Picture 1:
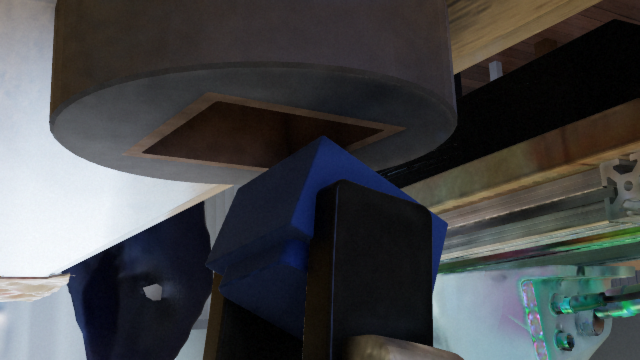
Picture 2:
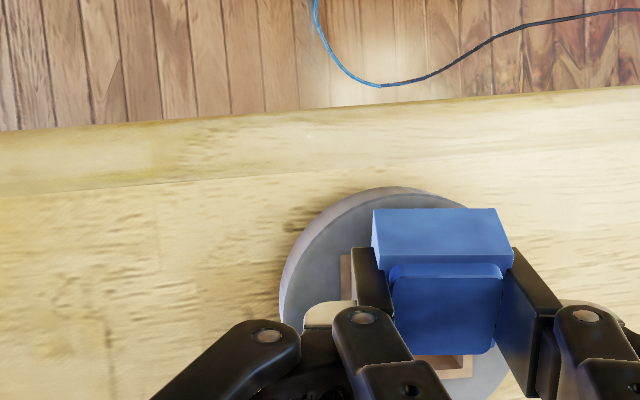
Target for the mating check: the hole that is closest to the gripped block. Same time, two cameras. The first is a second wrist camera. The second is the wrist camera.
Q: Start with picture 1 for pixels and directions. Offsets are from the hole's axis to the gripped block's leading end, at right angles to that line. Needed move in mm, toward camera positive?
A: 14 mm
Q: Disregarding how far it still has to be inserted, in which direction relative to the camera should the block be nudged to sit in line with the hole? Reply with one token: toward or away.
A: toward
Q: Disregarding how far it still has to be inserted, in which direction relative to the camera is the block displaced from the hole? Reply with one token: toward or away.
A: away
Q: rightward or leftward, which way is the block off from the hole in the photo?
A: rightward
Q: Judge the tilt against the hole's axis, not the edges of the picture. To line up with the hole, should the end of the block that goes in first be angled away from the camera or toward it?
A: toward
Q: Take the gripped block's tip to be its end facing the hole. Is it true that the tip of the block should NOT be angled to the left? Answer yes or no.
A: no
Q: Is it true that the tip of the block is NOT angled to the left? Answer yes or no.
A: yes
